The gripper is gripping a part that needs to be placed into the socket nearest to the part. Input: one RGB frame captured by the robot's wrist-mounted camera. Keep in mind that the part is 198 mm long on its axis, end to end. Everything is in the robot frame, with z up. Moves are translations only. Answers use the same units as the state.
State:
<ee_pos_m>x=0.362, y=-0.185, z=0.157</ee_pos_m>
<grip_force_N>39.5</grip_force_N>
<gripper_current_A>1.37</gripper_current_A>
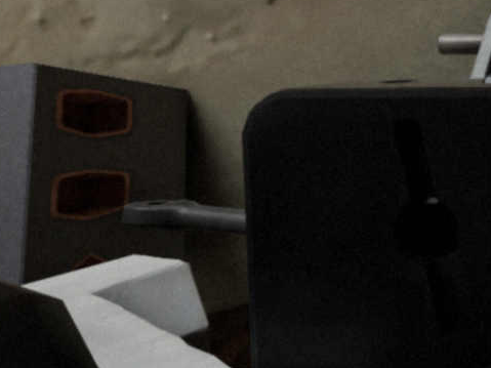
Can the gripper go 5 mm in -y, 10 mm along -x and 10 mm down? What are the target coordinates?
x=0.352, y=-0.190, z=0.147
